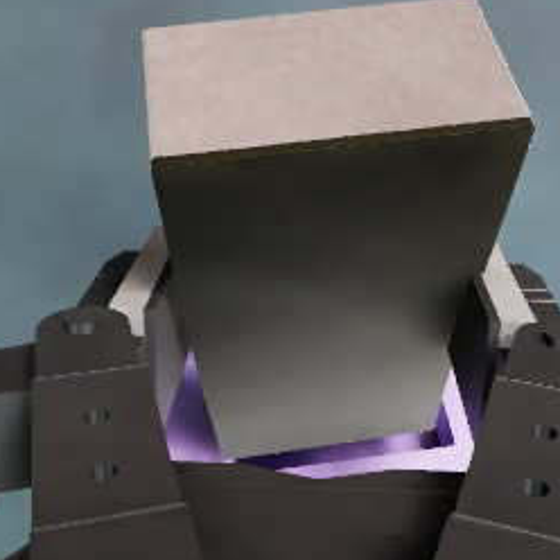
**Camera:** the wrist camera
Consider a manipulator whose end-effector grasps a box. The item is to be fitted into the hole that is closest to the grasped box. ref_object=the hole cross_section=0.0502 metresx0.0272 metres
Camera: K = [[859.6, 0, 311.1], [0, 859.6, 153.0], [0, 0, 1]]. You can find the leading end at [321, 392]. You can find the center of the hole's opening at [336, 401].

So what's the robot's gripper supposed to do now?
Shift the box 3.5 mm to the right and 1.7 mm toward the viewer. Then push it straight in.
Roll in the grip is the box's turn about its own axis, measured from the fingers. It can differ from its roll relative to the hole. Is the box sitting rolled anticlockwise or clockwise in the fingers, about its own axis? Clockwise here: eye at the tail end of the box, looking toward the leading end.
Anticlockwise
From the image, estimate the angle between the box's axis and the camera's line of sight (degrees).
21 degrees
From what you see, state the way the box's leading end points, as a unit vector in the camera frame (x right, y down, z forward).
[0.00, 0.60, 0.80]
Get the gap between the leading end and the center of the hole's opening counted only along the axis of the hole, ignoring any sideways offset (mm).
1.4 mm
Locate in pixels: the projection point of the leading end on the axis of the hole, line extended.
[336, 399]
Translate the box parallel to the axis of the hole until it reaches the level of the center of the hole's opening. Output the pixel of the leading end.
[321, 394]
